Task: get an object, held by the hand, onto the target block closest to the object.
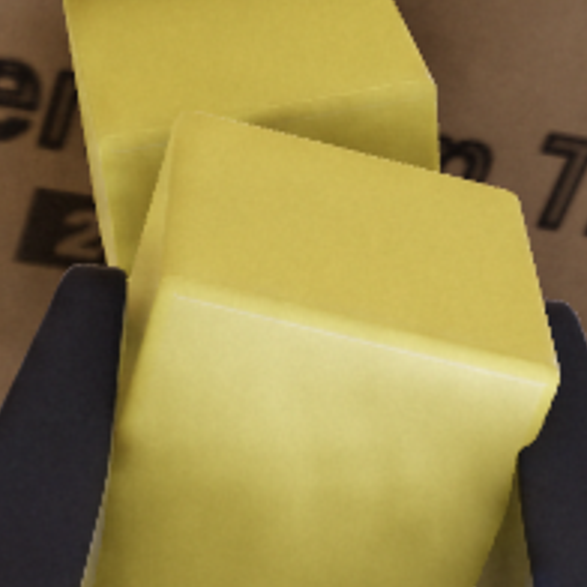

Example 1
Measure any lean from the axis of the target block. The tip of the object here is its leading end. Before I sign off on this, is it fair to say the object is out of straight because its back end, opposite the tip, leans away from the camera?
No
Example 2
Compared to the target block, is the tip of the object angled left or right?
Right.
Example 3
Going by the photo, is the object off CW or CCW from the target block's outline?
It's off 21° CW.
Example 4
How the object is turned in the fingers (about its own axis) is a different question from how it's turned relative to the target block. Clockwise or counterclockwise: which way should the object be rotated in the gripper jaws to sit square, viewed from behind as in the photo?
Counterclockwise
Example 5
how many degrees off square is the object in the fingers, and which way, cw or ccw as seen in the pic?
11° cw
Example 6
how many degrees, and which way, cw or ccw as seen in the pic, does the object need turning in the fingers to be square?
11° ccw
